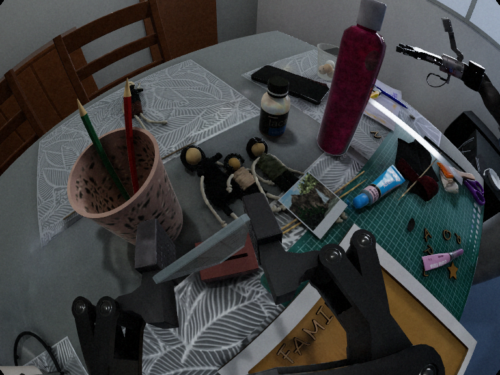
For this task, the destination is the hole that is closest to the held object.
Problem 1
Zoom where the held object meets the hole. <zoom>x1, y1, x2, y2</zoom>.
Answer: <zoom>170, 180, 280, 290</zoom>
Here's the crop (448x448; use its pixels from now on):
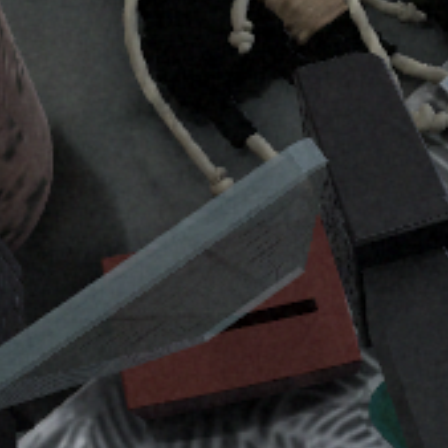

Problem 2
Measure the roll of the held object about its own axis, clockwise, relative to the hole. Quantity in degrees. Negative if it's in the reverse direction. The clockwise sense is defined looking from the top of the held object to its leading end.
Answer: -23
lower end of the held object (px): (253, 304)
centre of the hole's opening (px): (255, 317)
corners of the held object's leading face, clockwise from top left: (204, 334), (298, 267), (302, 273), (209, 339)
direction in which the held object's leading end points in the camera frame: [-0.03, 0.31, 0.95]

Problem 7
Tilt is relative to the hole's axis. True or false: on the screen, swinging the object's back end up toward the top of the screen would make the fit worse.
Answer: False
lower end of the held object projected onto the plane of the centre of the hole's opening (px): (254, 308)

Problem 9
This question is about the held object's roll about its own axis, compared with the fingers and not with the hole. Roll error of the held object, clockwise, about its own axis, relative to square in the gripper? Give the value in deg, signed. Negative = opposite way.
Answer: -21

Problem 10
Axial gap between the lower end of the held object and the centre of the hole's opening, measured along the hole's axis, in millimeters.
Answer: Unclear when looking along the axis: roughly 0 to 18 mm. A look from the side would settle it.

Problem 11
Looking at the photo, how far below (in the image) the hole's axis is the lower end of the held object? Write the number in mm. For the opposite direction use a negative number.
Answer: -2.4

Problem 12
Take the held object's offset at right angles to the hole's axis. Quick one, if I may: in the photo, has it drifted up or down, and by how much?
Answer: Up, 2.4 mm
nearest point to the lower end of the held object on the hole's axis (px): (255, 313)
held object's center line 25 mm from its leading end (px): (248, 303)
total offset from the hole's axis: 2.4 mm
